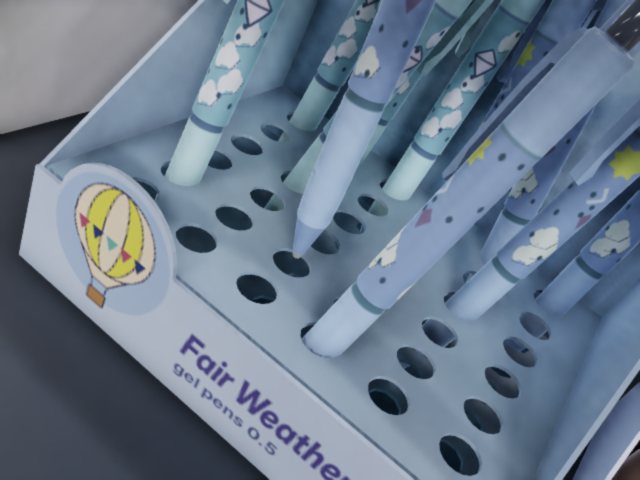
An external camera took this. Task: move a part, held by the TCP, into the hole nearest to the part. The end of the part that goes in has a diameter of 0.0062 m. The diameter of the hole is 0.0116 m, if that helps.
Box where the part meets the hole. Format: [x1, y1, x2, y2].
[240, 160, 370, 290]
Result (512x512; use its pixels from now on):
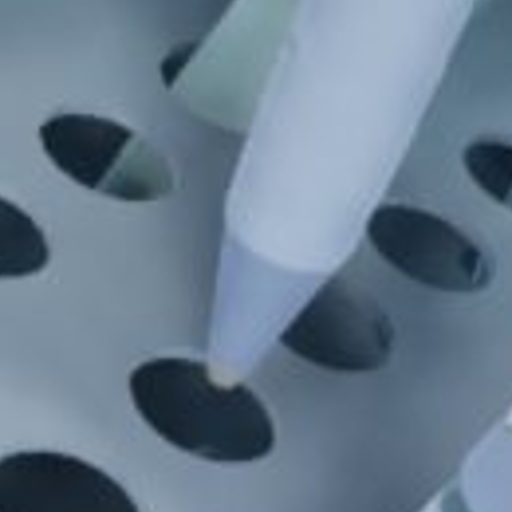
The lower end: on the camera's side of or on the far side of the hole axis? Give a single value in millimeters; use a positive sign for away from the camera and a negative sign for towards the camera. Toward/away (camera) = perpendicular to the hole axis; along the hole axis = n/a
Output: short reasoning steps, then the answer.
Lower end at [221, 378], hole at [205, 404]
Gap along the axis ≈ 3.1 mm
Pushed straight in, it lands at [206, 408]
Its miss has a component of 3.0 px towards the camera
Scale that way ≈ 8.52 px/mm
Offset = 3.0 / 8.52 = 0.4 mm
Answer: -0.4
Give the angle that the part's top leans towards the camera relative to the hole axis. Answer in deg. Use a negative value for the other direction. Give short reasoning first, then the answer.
If it were straight, the part would be seen about 53° from end-on
It's seen about 56° from end-on
Its top leans 56 - 53 = 3° away from the camera, so its lower end points towards the camera
Answer: -3
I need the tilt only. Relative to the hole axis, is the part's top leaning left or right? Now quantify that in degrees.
2 degrees left
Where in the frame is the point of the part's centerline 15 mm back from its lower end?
[294, 213]
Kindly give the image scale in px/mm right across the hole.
13.8
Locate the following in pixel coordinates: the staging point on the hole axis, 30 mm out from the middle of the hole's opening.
[363, 83]
